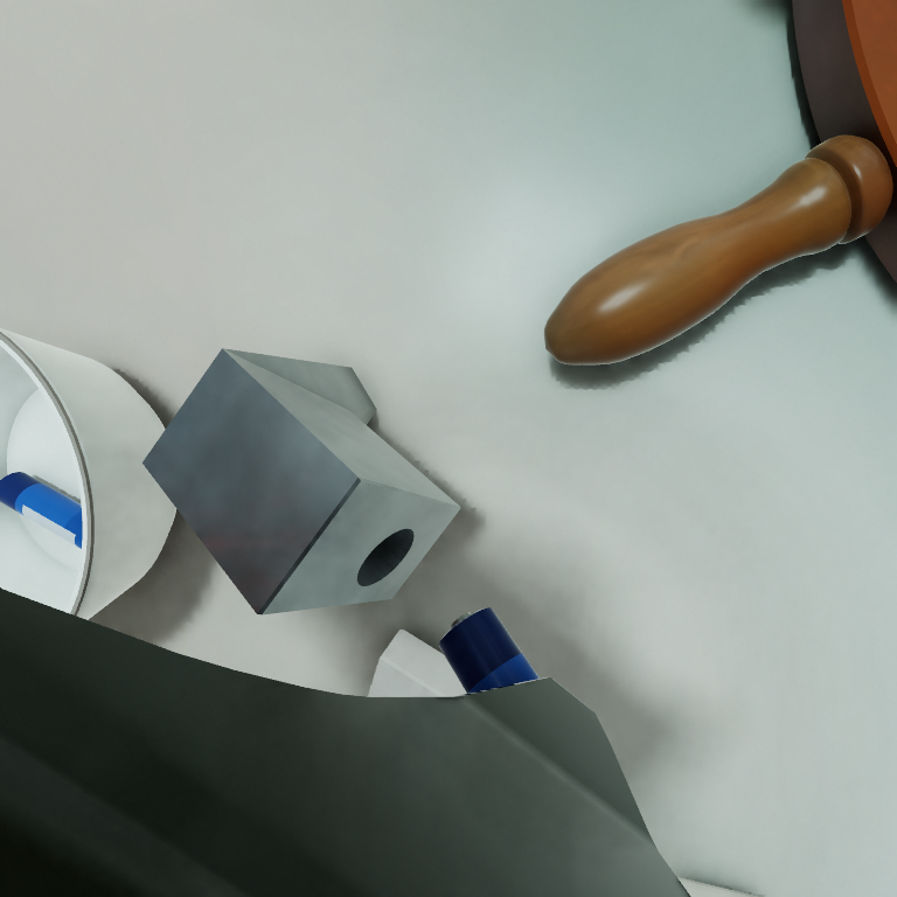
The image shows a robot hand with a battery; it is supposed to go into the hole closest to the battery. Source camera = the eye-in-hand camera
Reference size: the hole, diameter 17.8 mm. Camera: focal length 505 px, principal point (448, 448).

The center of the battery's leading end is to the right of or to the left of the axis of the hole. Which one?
Right

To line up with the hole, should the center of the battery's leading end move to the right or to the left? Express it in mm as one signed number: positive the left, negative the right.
2.1

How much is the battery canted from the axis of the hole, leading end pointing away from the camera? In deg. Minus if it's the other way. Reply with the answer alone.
0

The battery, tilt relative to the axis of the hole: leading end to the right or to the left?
Right
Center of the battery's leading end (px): (460, 619)
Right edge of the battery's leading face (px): (482, 603)
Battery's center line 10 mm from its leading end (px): (486, 659)
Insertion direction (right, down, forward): [-0.70, -0.57, 0.43]
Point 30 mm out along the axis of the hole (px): (477, 649)
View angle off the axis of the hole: 67°
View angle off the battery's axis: 78°
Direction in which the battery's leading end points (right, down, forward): [-0.54, -0.70, 0.47]
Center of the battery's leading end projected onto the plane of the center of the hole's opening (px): (392, 551)
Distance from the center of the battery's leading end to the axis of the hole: 2.1 mm
